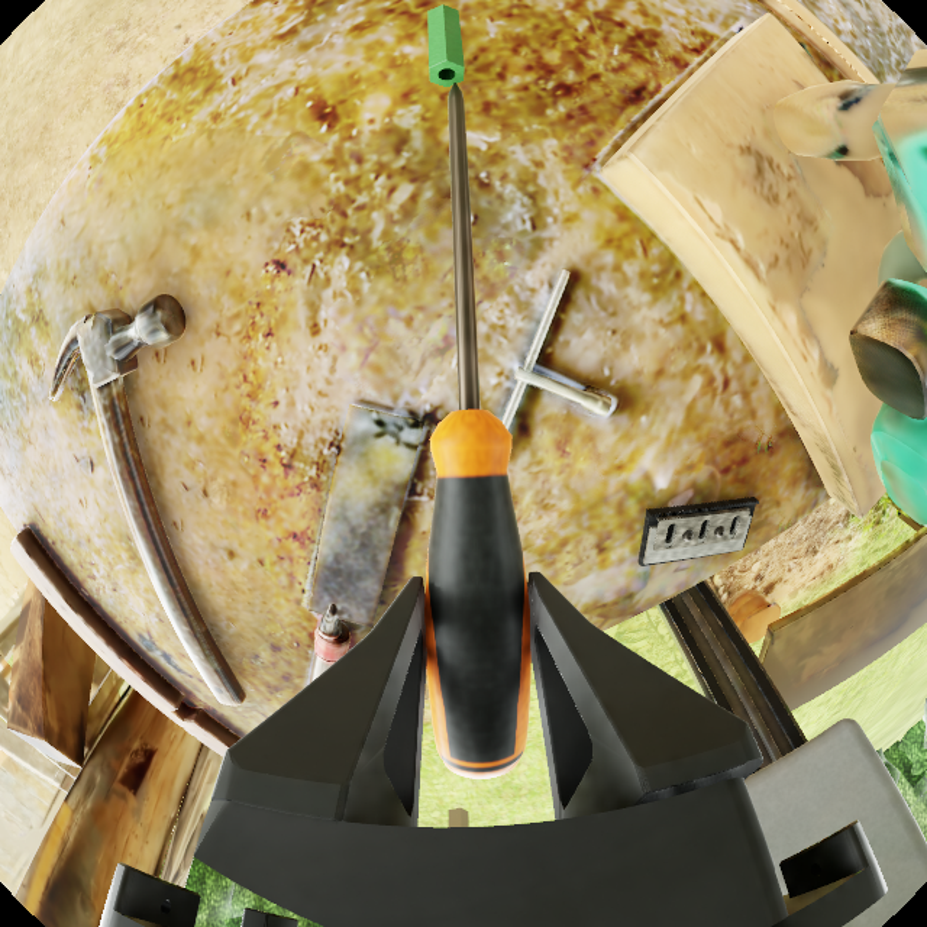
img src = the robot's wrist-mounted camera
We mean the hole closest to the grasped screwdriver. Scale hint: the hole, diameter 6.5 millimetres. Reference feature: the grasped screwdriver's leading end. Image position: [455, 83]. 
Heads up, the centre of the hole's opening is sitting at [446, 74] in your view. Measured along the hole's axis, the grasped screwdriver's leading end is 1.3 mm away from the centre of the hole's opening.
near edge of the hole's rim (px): [446, 68]
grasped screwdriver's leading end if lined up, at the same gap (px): [446, 76]
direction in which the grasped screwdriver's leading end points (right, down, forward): [-0.04, -1.00, -0.01]
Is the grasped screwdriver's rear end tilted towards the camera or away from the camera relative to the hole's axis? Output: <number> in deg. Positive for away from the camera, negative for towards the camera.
-1
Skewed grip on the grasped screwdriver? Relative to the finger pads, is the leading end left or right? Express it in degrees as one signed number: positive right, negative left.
0
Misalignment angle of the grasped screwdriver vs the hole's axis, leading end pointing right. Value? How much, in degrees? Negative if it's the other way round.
+1
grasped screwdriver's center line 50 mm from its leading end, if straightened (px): [462, 179]
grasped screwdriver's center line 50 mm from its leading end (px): [459, 178]
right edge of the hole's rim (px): [455, 73]
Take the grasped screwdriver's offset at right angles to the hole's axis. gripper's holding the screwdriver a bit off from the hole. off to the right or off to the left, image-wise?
to the right
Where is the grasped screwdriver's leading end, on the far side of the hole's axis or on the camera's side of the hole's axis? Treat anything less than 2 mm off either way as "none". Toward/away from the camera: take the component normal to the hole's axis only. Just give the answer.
far side
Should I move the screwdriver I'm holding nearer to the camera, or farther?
I should move it nearer.
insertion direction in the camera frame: [-0.05, -1.00, -0.01]
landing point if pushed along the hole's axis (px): [454, 81]
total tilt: 1°
